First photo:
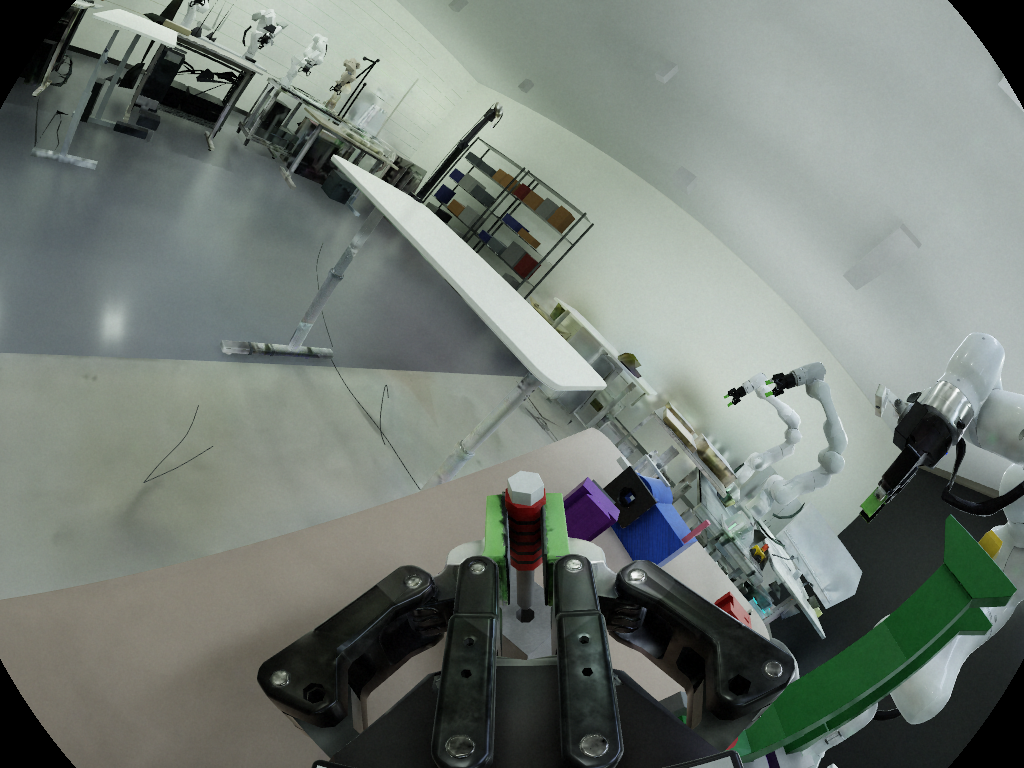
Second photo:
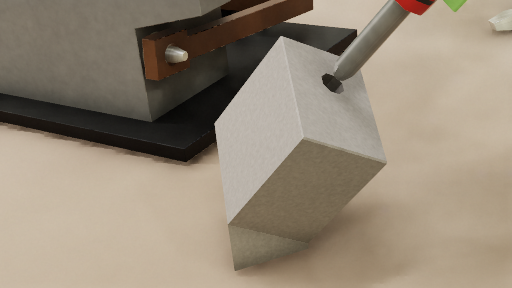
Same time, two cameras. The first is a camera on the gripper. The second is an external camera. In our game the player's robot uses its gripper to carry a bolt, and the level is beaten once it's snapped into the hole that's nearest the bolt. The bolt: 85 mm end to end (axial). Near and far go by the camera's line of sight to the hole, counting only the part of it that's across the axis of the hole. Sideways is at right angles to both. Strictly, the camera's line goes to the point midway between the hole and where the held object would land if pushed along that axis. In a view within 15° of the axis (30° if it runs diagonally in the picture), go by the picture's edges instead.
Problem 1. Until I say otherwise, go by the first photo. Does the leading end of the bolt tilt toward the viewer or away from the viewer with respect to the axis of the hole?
Toward
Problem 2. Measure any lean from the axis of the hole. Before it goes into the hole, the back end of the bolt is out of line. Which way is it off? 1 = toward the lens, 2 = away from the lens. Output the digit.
2
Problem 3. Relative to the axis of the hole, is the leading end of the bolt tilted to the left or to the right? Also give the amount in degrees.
Right, 1.3 deg
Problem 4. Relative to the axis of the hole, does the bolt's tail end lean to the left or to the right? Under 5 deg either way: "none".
none
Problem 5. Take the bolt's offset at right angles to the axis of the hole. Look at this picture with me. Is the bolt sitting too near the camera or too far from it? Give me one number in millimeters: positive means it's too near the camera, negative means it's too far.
-2.3 mm
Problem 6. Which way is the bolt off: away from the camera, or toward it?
away
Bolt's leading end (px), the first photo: [525, 606]
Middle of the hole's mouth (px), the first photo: [525, 614]
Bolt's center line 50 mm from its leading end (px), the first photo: [525, 544]
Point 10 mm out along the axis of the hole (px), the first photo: [525, 605]
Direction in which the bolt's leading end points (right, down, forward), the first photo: [0.02, 0.89, 0.45]
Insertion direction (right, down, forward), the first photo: [0.00, 0.87, 0.48]
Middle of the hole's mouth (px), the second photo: [332, 83]
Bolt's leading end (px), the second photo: [338, 76]
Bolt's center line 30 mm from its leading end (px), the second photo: [387, 20]
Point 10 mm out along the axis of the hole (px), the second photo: [348, 65]
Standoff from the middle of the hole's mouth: 5.4 mm
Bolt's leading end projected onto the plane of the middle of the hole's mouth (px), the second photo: [330, 85]
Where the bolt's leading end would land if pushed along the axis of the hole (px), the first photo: [524, 611]
